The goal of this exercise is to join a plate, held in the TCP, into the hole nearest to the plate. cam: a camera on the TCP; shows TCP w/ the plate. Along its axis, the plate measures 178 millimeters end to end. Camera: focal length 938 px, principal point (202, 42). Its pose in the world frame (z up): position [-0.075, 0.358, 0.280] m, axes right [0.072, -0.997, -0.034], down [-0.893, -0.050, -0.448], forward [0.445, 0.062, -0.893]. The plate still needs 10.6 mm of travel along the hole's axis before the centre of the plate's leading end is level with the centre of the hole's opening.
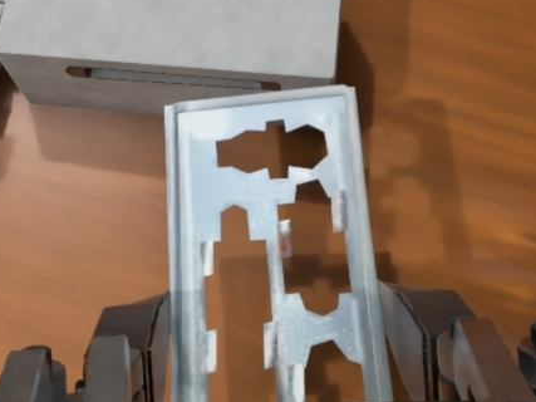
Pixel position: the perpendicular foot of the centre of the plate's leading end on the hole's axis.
(165, 111)
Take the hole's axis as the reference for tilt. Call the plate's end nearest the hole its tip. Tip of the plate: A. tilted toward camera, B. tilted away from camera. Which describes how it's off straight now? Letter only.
B
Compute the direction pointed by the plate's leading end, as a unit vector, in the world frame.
[0.99, 0.11, -0.03]
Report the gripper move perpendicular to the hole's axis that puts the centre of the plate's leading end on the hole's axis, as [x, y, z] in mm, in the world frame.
[1.7, 26.4, -21.1]
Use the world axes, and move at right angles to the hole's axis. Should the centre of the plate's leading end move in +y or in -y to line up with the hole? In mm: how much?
26.4 mm +y
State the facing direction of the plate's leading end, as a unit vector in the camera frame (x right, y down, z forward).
[-0.04, -0.88, 0.48]
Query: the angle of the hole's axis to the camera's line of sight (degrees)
66.3
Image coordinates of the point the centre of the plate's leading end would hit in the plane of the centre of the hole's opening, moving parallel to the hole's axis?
(262, 56)
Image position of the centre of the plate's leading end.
(258, 92)
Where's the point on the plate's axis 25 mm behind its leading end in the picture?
(265, 181)
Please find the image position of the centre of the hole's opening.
(170, 78)
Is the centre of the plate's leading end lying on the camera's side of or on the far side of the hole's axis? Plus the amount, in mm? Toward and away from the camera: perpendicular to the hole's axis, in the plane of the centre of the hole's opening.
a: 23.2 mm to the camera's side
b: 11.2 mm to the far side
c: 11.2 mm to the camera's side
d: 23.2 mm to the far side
a
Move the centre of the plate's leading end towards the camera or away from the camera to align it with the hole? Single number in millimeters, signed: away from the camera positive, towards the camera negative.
23.2
